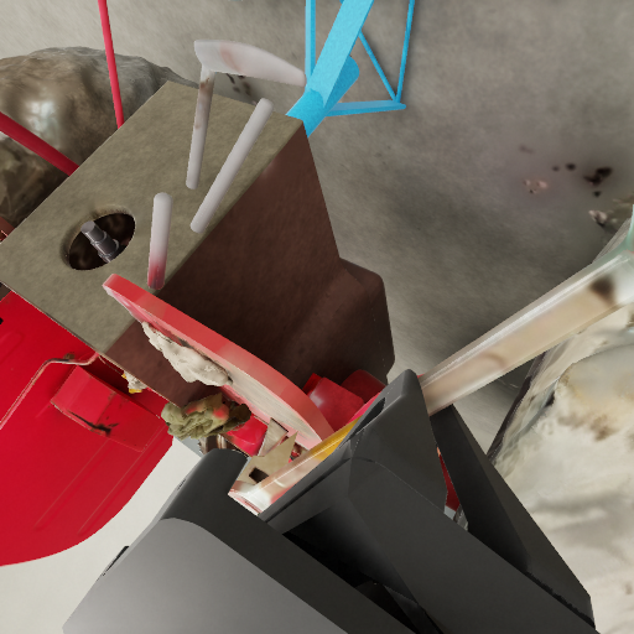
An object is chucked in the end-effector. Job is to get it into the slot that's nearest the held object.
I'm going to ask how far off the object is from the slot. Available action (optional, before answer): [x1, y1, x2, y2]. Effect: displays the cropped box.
[50, 364, 320, 634]
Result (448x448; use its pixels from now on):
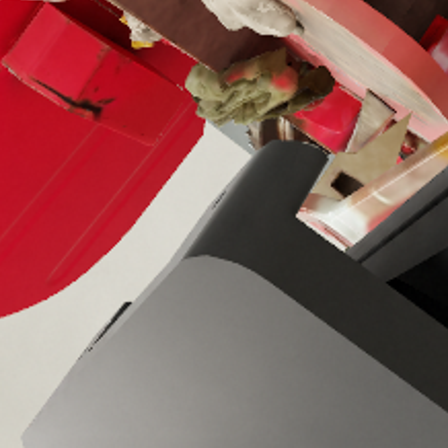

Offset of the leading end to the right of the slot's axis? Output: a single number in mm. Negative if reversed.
-5

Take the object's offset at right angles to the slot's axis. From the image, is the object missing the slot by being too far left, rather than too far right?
Yes

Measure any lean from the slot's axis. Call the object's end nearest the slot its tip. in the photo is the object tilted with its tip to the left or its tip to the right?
left

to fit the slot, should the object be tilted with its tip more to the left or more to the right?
right

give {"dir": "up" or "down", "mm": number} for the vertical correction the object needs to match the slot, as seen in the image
{"dir": "up", "mm": 11}

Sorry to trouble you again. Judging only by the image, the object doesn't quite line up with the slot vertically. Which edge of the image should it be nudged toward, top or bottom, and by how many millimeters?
Top, 11 mm

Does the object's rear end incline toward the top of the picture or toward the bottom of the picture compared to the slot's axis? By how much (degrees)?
14 degrees up

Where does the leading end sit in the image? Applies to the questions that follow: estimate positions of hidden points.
(320, 239)

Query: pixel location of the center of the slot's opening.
(357, 194)

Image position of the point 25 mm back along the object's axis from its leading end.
(343, 224)

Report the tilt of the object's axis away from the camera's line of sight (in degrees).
22

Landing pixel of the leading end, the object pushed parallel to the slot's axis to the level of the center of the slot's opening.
(350, 210)
